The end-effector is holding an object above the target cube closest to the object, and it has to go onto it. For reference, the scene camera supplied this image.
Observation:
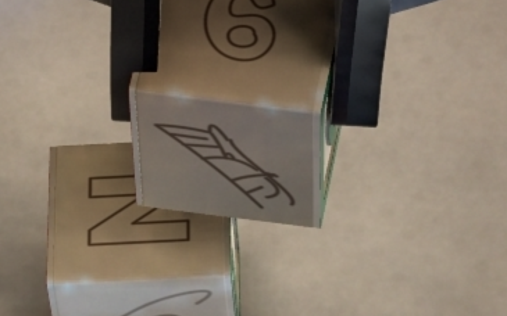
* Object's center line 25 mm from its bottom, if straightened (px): (234, 42)
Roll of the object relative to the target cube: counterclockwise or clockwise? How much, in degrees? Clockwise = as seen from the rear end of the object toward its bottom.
Clockwise, 11 degrees
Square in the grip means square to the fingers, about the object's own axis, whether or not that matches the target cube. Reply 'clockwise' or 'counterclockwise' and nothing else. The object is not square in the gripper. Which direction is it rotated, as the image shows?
clockwise
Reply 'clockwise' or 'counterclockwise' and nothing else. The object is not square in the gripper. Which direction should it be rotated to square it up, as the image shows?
counterclockwise
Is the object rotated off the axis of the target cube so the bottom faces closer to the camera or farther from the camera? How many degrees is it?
Farther, 2 degrees
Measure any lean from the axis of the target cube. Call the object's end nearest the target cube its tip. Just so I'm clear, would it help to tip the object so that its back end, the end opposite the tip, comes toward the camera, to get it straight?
No
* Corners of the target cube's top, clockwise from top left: (49, 143), (229, 134), (231, 276), (45, 285)
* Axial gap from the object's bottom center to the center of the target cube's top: 0.0089 m
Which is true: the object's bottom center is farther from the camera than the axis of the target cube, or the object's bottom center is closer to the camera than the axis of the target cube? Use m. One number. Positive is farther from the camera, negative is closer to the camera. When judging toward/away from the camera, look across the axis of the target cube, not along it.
0.0031
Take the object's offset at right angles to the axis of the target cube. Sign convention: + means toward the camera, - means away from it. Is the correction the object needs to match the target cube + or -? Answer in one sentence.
The correction is +.
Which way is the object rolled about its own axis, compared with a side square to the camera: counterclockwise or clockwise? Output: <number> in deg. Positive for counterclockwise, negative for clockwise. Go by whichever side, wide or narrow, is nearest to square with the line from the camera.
-11
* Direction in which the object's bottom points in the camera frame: [0.03, 0.58, 0.81]
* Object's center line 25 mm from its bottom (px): (241, 46)
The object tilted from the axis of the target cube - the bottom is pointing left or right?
Left
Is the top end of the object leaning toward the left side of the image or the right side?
Right side
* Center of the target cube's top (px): (138, 208)
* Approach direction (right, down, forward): [0.07, 0.61, 0.79]
